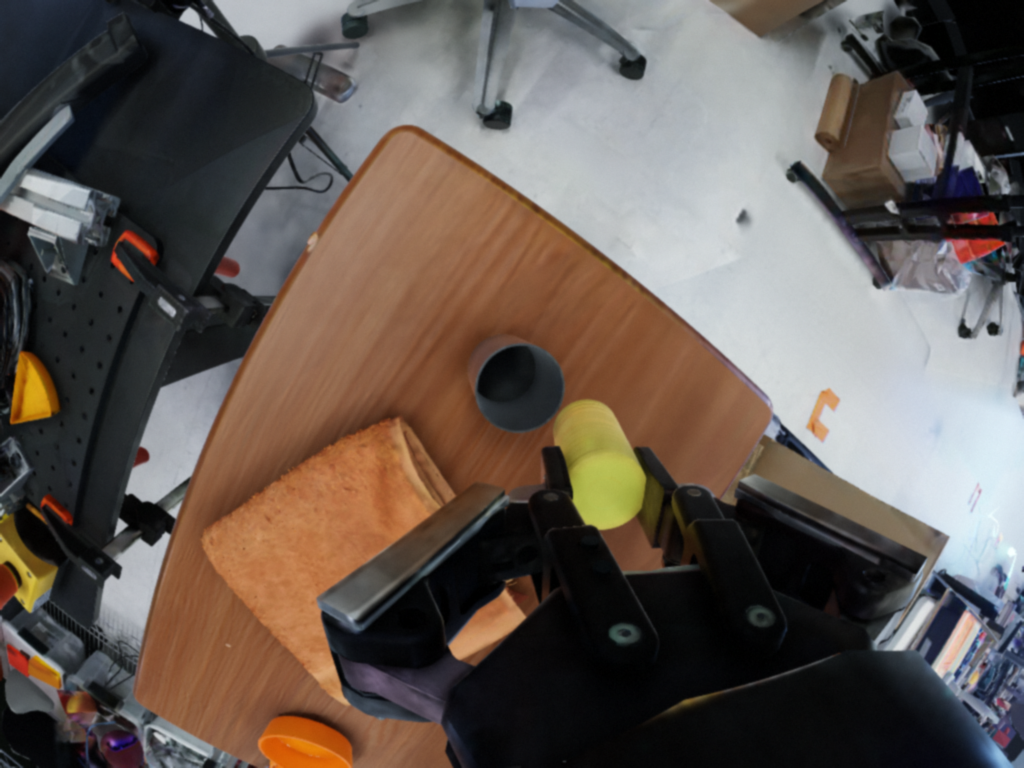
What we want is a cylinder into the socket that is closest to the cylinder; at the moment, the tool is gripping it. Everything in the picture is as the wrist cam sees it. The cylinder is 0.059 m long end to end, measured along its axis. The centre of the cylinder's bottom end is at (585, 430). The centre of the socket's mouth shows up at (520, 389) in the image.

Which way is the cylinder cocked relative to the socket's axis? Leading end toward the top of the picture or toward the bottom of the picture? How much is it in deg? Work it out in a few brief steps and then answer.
Leading end at (585, 430)
50 mm back along its center line: (601, 481)
If it were straight, that would be at (628, 469)
The difference has a component of 10.5 px toward the bottom of the picture
At about 2.62 px/mm, that's 10.5 / 2.62 = 4.0 mm
Its rear end leans asin(4.0 / 50) = 5° that way, so its leading end points toward the top of the picture
So: up, 5°
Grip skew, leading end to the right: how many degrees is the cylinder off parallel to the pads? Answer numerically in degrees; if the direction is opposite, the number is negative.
2
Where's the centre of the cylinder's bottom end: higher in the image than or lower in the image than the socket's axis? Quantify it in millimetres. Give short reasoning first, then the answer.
Leading end at (585, 430), socket at (520, 389)
Gap along the axis ≈ 21.4 mm
Pushed straight in, it lands at (572, 418)
Its miss has a component of 31.4 px toward the bottom of the picture
Scale that way ≈ 2.0 px/mm
Offset = 31.4 / 2.0 = 15.7 mm
So: lower, 15.7 mm
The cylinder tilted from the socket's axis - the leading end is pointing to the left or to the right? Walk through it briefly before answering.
Leading end at (585, 430)
50 mm back along its center line: (601, 481)
If it were straight, that would be at (628, 469)
The difference has a component of 25.7 px to the left
At about 2.62 px/mm, that's 25.7 / 2.62 = 9.8 mm
Its rear end leans asin(9.8 / 50) = 11° that way, so its leading end points to the right
So: right
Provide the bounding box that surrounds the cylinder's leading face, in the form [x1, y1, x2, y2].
[553, 399, 617, 459]
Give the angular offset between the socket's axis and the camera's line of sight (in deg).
15°
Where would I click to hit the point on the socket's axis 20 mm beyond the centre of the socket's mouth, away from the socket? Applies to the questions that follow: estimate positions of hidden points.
(528, 397)
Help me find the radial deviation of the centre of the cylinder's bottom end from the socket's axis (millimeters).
30.5 mm
